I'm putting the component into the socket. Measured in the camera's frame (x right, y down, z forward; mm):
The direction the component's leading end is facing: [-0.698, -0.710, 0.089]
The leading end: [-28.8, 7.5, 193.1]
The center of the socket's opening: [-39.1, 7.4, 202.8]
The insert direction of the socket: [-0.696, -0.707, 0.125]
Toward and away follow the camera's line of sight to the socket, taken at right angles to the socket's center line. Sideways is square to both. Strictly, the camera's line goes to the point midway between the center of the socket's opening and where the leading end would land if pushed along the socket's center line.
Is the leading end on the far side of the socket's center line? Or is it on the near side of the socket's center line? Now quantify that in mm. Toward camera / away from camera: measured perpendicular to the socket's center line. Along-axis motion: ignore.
9.7 mm to the near side
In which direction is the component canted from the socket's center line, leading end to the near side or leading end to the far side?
Near side
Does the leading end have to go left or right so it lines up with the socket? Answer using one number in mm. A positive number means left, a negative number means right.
+6.0
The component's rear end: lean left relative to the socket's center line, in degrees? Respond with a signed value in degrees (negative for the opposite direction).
-0.3
